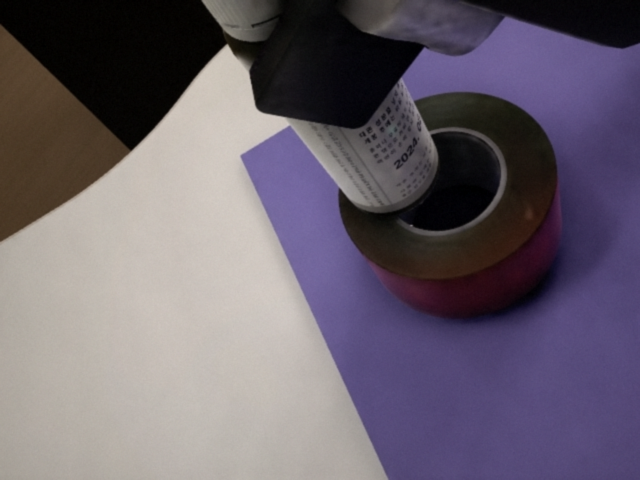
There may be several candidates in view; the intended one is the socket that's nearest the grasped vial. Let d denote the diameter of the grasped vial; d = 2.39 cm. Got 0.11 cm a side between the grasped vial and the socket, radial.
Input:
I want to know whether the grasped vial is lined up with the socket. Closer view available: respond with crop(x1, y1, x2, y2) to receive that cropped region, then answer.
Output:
crop(180, 30, 550, 400)
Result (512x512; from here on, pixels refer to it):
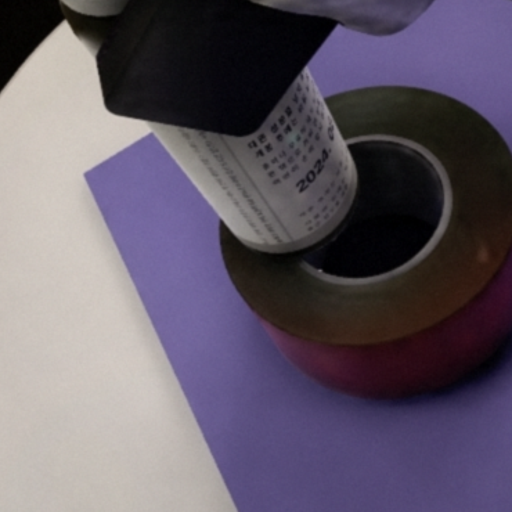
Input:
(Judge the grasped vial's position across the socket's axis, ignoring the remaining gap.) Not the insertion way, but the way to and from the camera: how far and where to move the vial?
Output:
5.9 mm closer to the camera
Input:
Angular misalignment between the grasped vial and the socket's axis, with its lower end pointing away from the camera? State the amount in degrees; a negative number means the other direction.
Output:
2
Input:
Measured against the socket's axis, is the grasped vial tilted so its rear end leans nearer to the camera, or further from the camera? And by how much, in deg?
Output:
Nearer, 2 deg
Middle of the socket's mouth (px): [362, 207]
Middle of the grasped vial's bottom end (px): [294, 200]
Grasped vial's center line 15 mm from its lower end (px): [266, 156]
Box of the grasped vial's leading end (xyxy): [231, 142, 360, 261]
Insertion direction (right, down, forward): [0.35, 0.44, 0.83]
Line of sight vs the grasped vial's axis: 34 deg
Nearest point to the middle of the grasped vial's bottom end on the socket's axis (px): [360, 201]
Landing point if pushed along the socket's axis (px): [297, 205]
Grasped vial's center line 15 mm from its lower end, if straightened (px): [270, 151]
